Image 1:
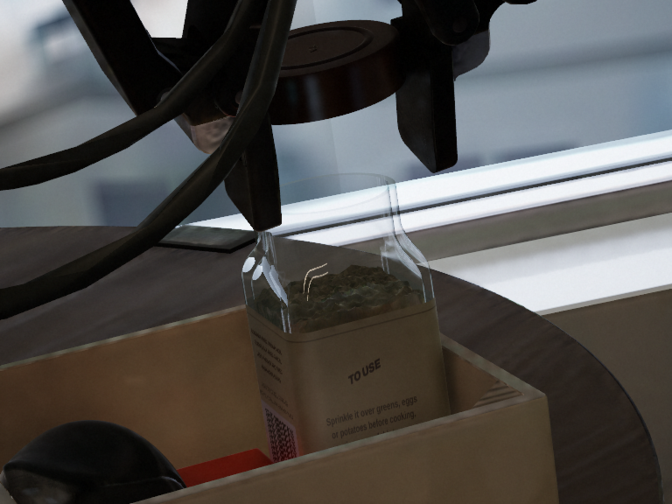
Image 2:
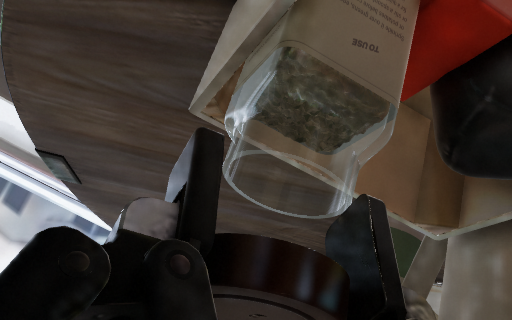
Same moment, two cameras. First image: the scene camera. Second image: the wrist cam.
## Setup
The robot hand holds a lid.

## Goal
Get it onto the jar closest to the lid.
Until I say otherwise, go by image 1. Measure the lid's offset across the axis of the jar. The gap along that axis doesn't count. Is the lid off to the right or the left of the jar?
It's off to the right.
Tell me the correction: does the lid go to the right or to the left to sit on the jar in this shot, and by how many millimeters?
To the left, 3 millimeters
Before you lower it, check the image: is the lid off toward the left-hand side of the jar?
No
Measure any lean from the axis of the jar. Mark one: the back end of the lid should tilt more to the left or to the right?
right
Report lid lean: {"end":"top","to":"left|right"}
{"end":"top","to":"left"}
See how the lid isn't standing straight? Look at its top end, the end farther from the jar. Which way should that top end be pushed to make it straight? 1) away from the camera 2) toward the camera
1
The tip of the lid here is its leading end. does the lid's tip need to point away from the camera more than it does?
no
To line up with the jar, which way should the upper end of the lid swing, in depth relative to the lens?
Away from the lens
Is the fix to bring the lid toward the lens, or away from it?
Away from the lens, 5 mm.
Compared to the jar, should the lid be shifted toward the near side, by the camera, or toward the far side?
Toward the far side, 5 mm.
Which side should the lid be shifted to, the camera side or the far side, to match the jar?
The far side, 5 mm.
